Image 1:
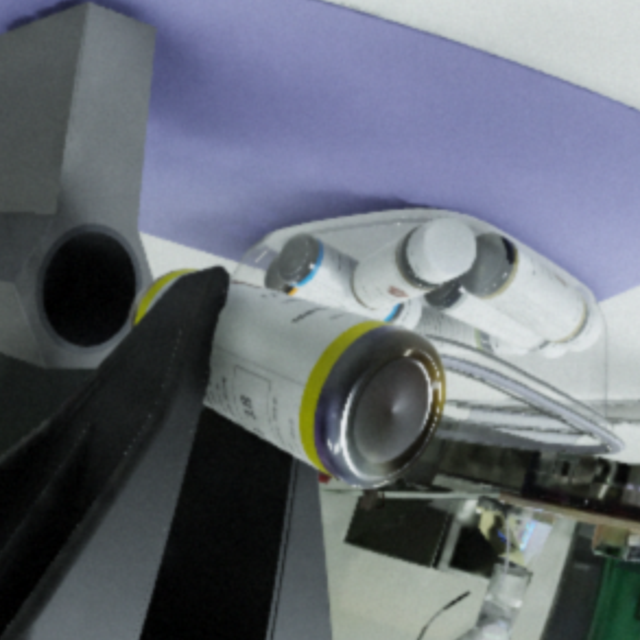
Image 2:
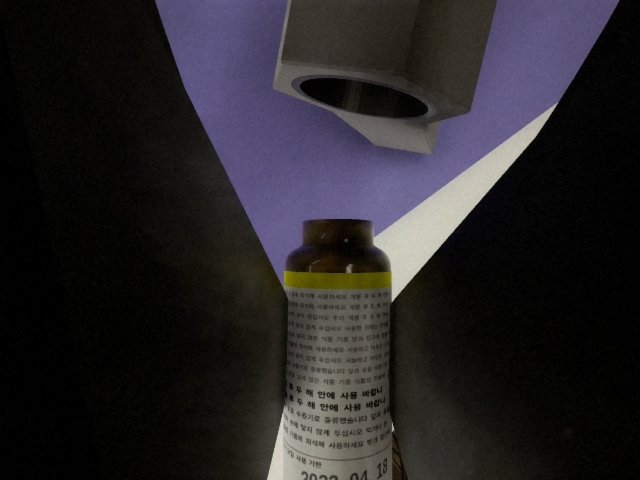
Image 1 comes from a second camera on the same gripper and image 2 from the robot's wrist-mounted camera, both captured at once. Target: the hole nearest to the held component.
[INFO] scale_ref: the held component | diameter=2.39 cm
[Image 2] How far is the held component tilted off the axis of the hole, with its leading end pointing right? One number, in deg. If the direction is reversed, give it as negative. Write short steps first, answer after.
Leading end at (337, 221)
50 mm back along its center line: (337, 447)
If it were straight, that would be at (295, 423)
The difference has a component of 43.8 px right
At about 4.33 px/mm, that's 43.8 / 4.33 = 10.1 mm
Its tail end leans asin(10.1 / 50) = 12° that way, so its leading end points left
Final answer: -12
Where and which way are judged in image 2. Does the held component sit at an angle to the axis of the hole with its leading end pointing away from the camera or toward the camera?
Away
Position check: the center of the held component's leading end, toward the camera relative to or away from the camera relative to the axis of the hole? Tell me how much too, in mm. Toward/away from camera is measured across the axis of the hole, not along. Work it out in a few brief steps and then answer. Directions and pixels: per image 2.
Image 2: leading end at (337, 221), hole at (363, 100)
Image 1: leading end at (162, 315), hole at (91, 289)
Let g be the gap along the axis, d the offset away from image 2's camera, and s the offset to the right in image 2
s ≈ 0.0 mm
In image 2 it looks 26.3 mm out along the axis: 0.98 g + 0.22 d = 26.3
In image 1 it looks 3.1 mm across the axis (down is positive): -0.98 d - 0.2 s = 3.1
Solving: g = 27.5 mm, d = -3.2 mm
Final answer: Toward, 3.2 mm
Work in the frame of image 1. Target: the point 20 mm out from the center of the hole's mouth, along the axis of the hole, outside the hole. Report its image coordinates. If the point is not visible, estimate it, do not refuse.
(143, 298)
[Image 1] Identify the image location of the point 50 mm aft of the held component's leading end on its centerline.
(307, 377)
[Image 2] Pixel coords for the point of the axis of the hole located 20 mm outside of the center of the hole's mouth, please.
(344, 188)
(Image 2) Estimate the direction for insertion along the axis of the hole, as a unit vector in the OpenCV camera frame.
[0.20, -0.97, -0.13]
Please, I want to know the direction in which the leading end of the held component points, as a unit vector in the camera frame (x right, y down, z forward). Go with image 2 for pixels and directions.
[0.00, -1.00, 0.03]
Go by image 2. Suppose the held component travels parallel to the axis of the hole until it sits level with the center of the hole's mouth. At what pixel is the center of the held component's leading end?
(363, 96)
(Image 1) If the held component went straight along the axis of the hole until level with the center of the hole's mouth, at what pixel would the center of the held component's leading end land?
(87, 301)
